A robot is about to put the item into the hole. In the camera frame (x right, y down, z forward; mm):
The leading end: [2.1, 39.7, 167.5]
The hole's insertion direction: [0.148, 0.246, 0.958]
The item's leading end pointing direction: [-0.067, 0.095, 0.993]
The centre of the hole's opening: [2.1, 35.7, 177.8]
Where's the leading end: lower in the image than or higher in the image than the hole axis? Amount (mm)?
Lower, 6.4 mm
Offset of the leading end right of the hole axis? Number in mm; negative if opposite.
1.3
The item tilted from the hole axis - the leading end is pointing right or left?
Left
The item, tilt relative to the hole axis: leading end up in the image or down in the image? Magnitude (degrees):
Up, 9°
